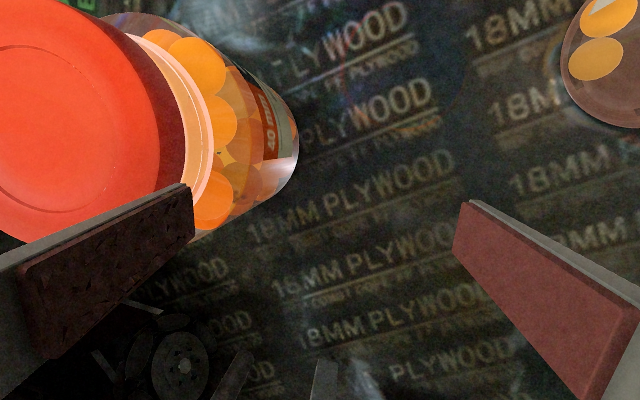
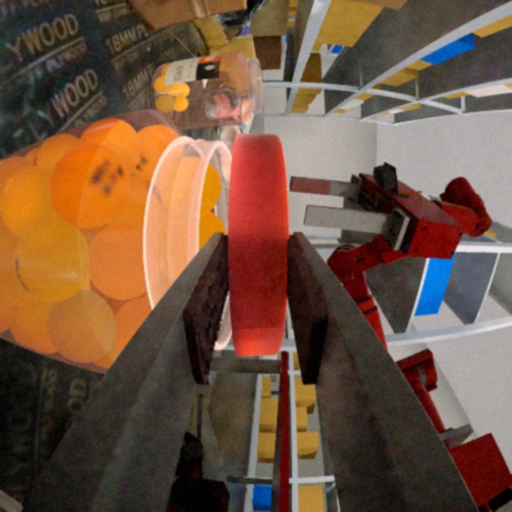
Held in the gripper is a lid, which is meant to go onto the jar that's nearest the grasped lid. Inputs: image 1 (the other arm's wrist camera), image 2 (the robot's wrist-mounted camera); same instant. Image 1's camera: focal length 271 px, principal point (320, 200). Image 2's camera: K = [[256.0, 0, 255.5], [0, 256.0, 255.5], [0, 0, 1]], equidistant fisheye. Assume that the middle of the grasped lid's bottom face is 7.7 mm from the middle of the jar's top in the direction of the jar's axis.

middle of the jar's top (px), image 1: (93, 138)
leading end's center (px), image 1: (77, 135)
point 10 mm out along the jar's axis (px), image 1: (76, 137)
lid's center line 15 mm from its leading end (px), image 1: (50, 134)
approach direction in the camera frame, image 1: [0.13, -0.19, 0.97]
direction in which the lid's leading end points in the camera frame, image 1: [0.06, -0.23, 0.97]
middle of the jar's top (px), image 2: (227, 245)
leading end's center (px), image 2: (239, 244)
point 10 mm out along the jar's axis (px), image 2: (244, 245)
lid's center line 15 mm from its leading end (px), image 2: (265, 244)
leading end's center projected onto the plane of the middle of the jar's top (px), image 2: (226, 244)
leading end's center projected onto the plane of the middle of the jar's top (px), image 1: (90, 135)

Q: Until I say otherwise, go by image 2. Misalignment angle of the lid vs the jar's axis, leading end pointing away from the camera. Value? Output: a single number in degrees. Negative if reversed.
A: -4

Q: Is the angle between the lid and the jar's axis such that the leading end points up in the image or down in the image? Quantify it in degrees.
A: 0°

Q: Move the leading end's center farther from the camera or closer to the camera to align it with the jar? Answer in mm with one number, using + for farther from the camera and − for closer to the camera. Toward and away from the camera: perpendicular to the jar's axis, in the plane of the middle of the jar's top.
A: +2
